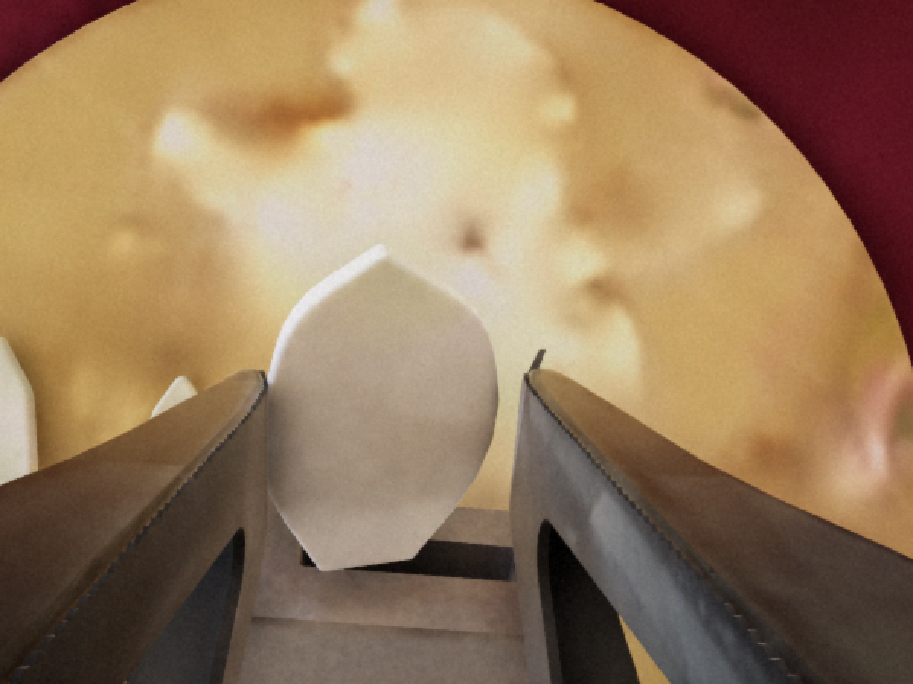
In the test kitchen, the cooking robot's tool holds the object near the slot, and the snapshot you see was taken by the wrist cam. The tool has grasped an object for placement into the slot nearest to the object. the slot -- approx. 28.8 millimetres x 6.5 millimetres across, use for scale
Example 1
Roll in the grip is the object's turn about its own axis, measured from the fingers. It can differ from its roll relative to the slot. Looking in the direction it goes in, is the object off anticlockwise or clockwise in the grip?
anticlockwise
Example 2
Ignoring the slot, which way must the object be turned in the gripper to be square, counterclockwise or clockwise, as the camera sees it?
It must be turned clockwise in the gripper.
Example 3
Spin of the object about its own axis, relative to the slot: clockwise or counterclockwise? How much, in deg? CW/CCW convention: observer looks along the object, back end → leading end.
10° counterclockwise
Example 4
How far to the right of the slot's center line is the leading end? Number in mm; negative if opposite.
-6
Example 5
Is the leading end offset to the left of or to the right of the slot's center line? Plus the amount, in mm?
6 mm left
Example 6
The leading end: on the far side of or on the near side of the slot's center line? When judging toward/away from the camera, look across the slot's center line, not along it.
Near side
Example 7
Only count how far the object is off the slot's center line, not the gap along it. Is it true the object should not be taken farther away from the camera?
No
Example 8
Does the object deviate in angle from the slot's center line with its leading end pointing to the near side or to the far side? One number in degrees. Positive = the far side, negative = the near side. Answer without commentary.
-1
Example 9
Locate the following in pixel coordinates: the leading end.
(362, 560)
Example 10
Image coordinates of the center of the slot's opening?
(410, 555)
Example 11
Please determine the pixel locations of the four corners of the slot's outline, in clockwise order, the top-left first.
(302, 529), (516, 546), (521, 582), (295, 565)
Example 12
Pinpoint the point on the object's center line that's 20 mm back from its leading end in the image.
(377, 425)
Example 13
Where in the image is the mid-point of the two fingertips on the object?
(395, 415)
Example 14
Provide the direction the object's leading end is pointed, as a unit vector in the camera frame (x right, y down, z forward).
[-0.13, 0.88, 0.46]
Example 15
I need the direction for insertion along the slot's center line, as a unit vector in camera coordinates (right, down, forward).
[-0.14, 0.87, 0.47]
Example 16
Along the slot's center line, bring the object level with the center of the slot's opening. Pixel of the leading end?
(359, 583)
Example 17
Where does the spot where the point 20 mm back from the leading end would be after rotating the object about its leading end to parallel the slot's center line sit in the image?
(377, 427)
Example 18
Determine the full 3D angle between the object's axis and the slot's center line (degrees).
1
